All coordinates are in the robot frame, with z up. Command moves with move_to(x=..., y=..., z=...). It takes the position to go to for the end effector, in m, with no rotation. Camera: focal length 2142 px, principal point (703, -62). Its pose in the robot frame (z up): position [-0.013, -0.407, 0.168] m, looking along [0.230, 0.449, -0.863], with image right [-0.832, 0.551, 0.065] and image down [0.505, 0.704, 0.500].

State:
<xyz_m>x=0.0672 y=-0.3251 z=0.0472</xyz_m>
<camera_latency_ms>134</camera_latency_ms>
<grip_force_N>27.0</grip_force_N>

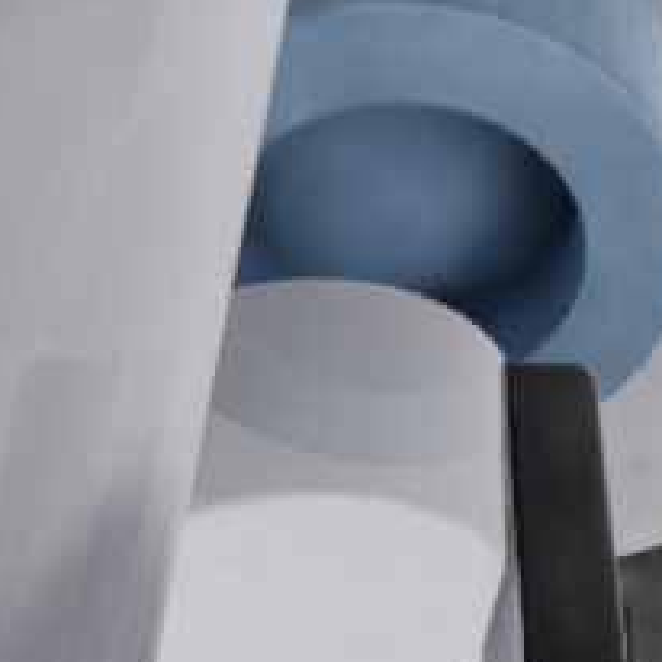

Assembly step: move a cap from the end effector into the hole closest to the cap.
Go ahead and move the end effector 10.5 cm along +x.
move_to(x=0.1722, y=-0.3251, z=0.0472)
